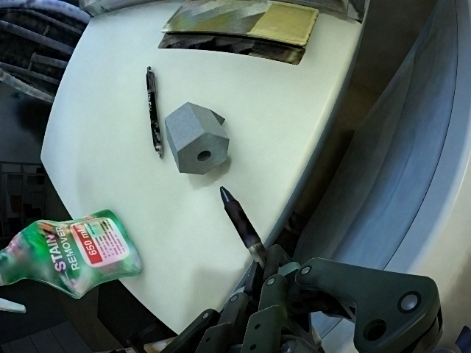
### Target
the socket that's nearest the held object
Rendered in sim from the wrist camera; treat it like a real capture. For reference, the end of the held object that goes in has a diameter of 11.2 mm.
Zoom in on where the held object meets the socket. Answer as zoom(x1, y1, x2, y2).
zoom(150, 110, 270, 230)
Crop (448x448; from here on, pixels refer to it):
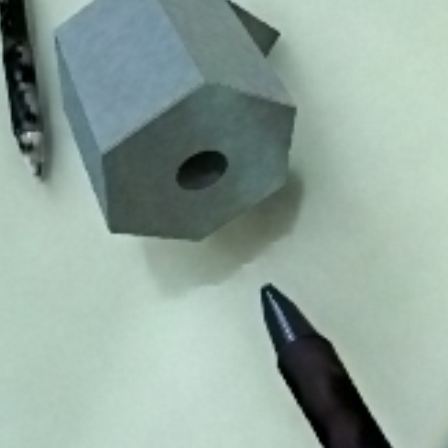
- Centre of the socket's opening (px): (202, 170)
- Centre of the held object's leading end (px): (265, 287)
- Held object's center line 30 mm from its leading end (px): (338, 418)
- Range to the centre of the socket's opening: 16.7 cm
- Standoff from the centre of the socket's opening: 31.8 mm
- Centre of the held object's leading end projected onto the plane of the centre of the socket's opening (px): (206, 175)
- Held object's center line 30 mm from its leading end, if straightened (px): (335, 416)
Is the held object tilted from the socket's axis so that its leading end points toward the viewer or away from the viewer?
Toward
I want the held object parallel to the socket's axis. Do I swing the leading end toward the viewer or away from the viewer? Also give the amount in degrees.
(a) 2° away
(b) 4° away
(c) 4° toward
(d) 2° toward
b
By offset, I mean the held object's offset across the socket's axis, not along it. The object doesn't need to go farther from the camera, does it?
No, it doesn't.
